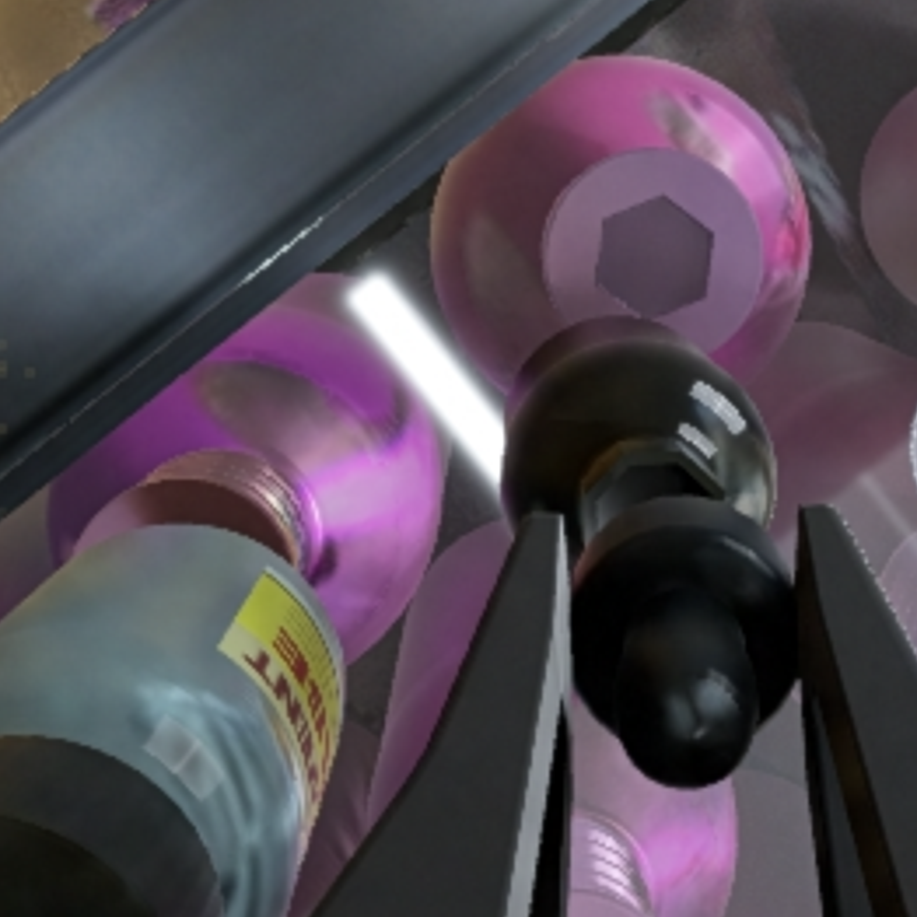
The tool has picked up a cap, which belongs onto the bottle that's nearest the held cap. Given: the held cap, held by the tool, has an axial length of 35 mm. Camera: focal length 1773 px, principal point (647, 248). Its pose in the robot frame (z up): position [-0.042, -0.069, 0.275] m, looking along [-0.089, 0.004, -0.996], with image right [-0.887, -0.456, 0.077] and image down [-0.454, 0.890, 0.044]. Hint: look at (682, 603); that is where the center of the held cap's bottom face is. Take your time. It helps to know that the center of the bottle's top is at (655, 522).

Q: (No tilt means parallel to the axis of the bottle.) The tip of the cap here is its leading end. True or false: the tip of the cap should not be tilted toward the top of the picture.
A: True
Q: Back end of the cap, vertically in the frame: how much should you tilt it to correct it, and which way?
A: 4°, up
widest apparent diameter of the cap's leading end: 227 px
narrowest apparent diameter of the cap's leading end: 219 px
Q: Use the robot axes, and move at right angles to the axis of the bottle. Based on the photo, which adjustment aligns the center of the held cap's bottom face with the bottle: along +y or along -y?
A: -y
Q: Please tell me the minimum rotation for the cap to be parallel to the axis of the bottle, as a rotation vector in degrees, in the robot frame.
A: [5, -3, 0]
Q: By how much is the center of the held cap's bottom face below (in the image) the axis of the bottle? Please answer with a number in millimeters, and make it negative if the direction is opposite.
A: 2.2
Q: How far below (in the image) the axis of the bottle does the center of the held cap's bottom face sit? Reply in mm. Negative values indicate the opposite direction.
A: 2.2
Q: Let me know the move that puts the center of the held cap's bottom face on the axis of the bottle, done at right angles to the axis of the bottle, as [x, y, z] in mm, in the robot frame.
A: [1.2, -1.8, 0.0]
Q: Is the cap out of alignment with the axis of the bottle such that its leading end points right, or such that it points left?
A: right
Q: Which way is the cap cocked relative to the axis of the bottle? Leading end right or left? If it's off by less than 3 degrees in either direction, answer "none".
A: right
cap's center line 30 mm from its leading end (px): (686, 717)
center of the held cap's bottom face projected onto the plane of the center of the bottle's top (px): (657, 541)
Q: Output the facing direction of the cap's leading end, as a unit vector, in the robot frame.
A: [-0.05, -0.09, -0.99]
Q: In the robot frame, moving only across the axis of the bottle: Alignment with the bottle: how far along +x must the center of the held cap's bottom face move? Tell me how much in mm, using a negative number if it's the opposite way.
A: 1.2
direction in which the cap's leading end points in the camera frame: [0.01, -0.11, 0.99]
